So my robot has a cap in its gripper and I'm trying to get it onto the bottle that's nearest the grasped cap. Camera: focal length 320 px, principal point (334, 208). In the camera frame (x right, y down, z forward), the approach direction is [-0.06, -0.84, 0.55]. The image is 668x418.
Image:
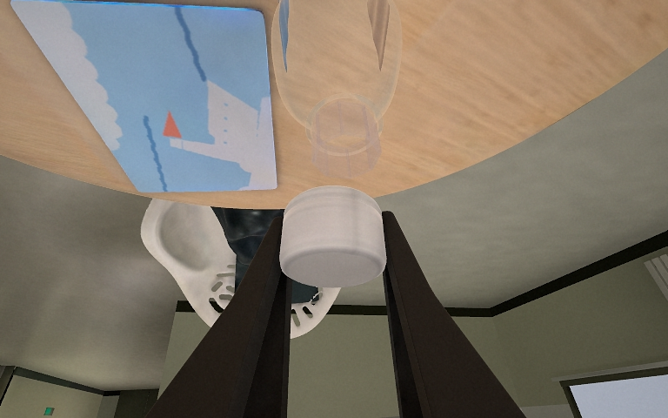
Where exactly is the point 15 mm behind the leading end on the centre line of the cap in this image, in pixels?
(332, 251)
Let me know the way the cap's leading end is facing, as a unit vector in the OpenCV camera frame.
[0.00, -0.84, 0.55]
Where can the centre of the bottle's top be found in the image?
(346, 157)
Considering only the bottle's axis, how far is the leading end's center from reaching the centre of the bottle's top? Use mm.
25.2 mm
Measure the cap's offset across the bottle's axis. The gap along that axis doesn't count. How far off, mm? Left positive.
6.6 mm
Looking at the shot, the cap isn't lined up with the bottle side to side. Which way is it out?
Left
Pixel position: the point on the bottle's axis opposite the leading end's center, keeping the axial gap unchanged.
(352, 212)
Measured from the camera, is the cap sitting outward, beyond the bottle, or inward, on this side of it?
Inward
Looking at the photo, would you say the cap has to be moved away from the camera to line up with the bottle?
Yes
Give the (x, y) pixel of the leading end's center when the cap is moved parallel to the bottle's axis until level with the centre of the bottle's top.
(328, 155)
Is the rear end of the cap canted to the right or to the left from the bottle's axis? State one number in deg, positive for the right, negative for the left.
-3.2
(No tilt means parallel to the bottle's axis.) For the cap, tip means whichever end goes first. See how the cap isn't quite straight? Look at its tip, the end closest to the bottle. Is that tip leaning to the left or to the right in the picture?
Right
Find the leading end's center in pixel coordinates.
(332, 211)
